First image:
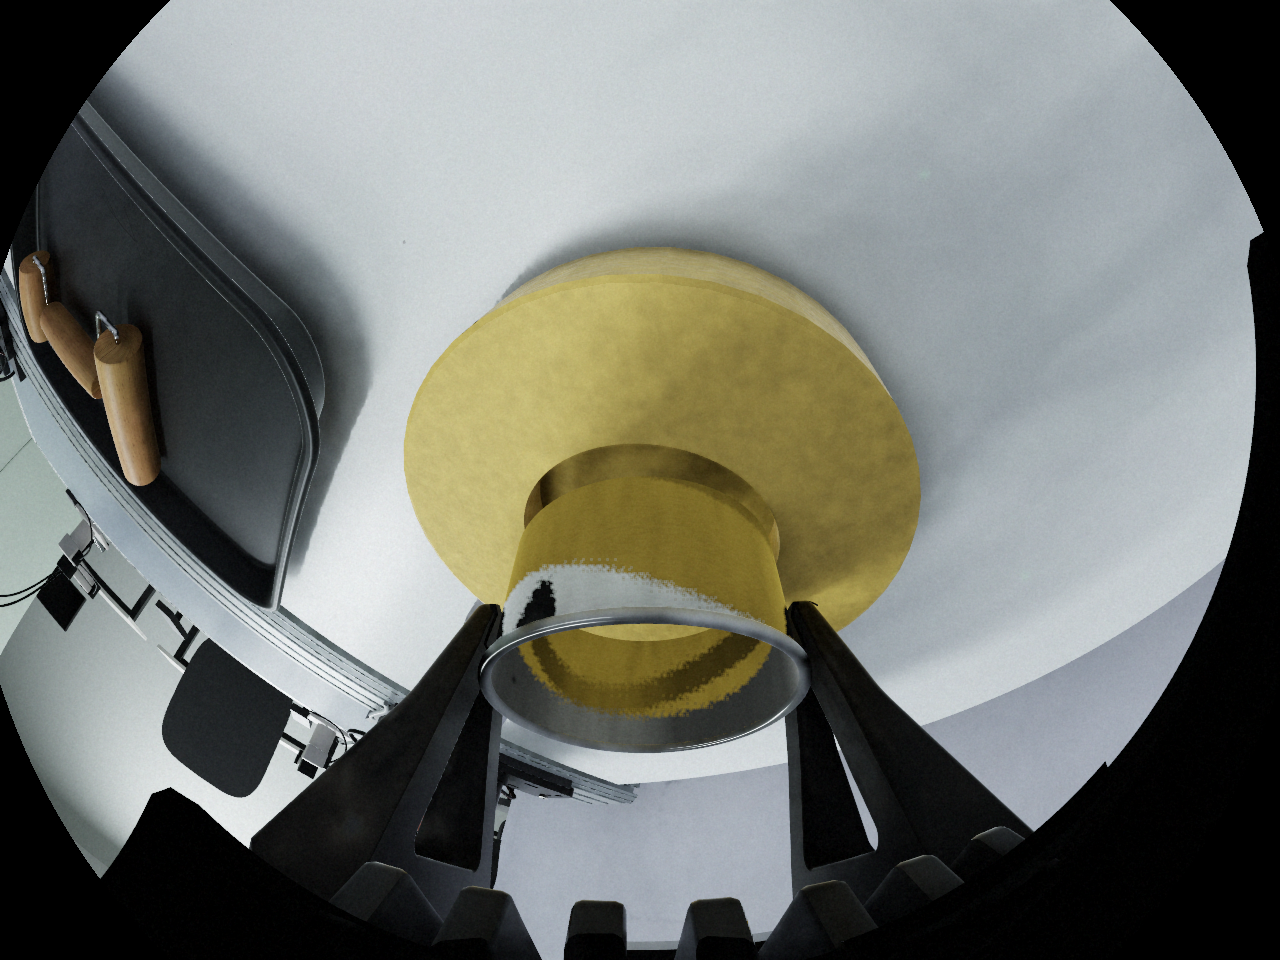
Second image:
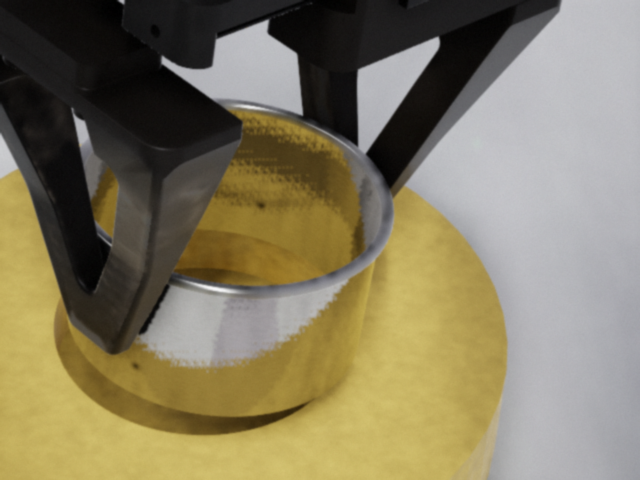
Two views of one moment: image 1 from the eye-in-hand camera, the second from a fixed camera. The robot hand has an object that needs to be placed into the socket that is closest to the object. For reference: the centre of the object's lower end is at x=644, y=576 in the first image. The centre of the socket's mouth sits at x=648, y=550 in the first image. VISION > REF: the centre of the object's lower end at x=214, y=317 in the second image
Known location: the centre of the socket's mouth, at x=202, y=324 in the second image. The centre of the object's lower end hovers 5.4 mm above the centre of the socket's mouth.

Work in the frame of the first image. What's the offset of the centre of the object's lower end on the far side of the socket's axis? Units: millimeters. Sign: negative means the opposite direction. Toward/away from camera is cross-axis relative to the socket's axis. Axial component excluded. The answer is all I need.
4
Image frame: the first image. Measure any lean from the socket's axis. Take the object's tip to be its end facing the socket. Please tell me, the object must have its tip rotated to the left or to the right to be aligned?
To the right.
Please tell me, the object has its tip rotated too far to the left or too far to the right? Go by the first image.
Too far to the left.
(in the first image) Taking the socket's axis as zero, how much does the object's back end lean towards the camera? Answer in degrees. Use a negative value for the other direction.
1
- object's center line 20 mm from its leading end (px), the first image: x=644, y=643
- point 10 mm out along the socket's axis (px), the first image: x=643, y=581
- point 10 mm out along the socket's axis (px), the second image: x=202, y=293
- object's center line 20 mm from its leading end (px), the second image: x=224, y=247
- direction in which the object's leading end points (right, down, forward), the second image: [-0.14, 0.79, 0.60]
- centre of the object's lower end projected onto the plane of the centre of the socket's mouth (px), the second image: x=213, y=334
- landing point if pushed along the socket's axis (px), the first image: x=647, y=560
